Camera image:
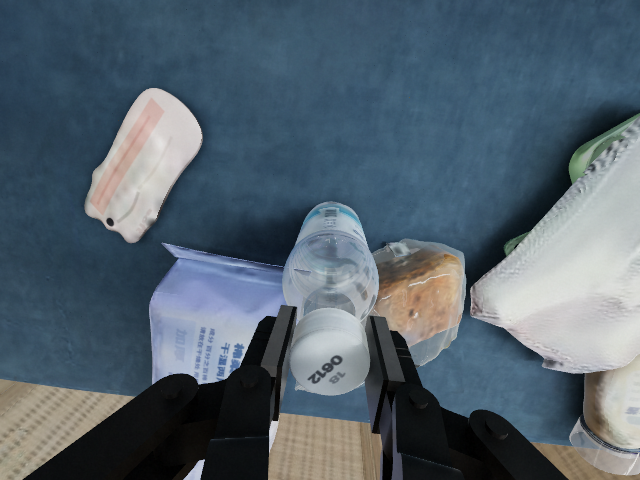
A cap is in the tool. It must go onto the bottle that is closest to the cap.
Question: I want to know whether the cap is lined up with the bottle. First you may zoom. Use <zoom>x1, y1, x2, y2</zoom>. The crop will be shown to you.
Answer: <zoom>270, 290, 380, 400</zoom>
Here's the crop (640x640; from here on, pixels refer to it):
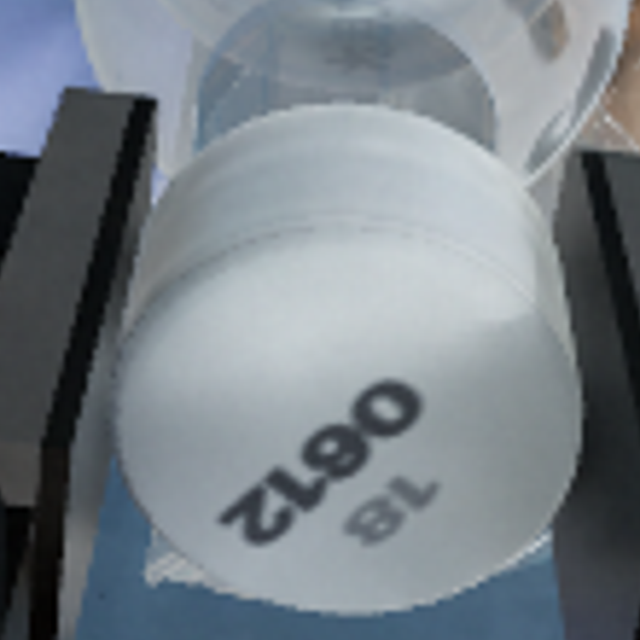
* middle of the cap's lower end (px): [346, 278]
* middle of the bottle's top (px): [342, 228]
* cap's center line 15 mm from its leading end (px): [343, 428]
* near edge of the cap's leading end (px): [351, 94]
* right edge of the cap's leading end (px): [557, 286]
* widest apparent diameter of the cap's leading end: 421 px
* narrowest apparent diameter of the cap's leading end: 352 px
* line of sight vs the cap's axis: 37°
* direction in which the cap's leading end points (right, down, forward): [0.04, -0.32, 0.95]
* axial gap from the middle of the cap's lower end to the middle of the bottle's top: 9 mm
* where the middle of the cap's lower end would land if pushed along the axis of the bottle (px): [347, 203]
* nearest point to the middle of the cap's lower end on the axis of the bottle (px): [339, 305]

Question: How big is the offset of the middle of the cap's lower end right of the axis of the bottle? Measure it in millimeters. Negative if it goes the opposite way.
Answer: 0

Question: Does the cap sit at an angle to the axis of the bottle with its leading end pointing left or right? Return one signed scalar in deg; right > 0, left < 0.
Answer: 0

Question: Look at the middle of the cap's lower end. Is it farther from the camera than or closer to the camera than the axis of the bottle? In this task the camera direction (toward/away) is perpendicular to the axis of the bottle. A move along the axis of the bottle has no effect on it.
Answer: closer
